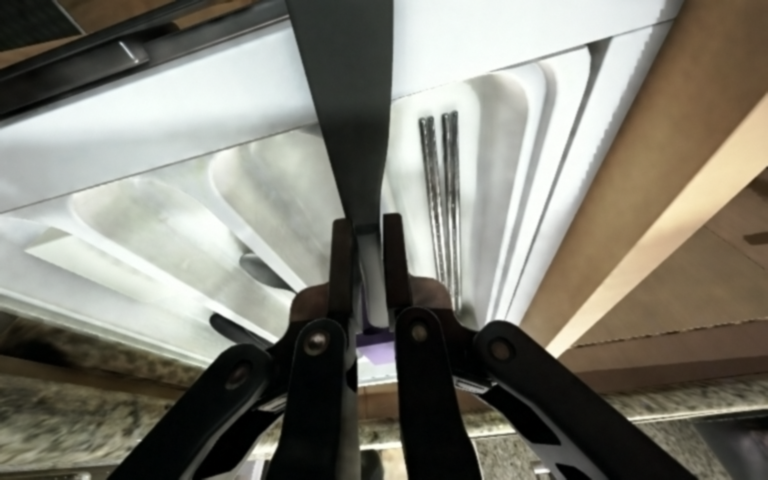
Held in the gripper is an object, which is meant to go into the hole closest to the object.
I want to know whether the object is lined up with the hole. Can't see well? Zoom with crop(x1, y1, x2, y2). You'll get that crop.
crop(320, 250, 440, 370)
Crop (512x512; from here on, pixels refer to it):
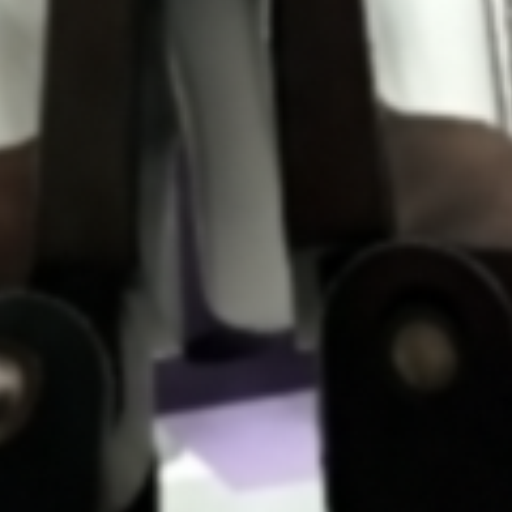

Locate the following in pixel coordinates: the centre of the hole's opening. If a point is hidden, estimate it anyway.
[234, 343]

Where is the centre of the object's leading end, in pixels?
[271, 321]

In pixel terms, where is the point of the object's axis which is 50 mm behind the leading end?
[252, 201]

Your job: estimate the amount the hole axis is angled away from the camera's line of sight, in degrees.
25.4°

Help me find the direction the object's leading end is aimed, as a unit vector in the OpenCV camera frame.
[0.05, 0.61, 0.79]

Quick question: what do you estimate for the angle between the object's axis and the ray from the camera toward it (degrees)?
18.5°

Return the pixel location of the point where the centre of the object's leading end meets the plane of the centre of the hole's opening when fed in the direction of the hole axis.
[283, 339]

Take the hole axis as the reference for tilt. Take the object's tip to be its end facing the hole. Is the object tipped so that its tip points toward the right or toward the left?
Its tip points toward the left.

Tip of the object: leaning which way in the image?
Left

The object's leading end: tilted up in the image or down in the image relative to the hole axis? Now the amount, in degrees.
Up, 2.7°
